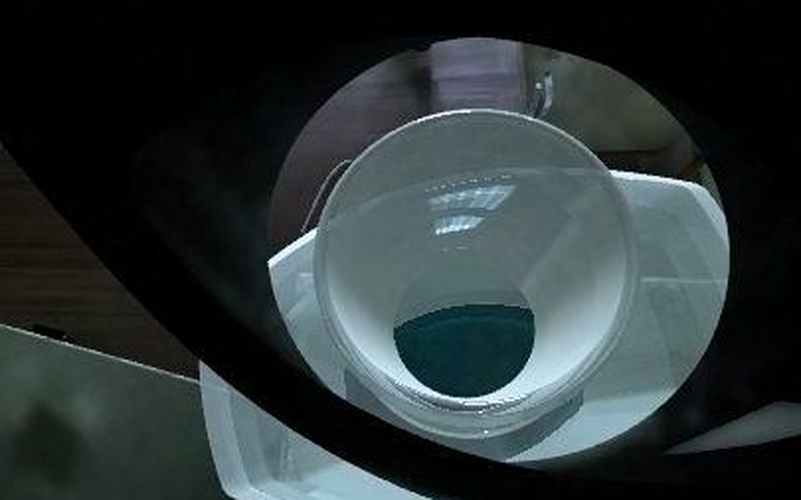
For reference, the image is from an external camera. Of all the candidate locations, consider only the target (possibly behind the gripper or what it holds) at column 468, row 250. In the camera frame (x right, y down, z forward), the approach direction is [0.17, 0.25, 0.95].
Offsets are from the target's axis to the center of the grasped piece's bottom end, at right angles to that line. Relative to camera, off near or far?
Near

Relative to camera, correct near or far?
Far

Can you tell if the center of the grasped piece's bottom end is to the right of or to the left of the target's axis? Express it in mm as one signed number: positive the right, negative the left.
1.5

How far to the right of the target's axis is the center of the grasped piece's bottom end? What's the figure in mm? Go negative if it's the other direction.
1.5
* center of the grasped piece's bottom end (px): (485, 227)
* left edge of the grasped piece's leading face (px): (260, 205)
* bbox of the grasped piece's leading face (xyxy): [257, 31, 739, 474]
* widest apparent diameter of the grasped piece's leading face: 484 px
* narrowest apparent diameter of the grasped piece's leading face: 441 px
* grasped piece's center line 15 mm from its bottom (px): (516, 137)
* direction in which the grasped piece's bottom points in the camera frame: [0.10, 0.26, 0.96]
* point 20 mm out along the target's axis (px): (473, 160)
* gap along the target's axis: 9.3 mm
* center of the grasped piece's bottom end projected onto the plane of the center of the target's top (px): (481, 258)
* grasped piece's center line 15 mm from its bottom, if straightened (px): (498, 140)
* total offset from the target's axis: 1.7 mm
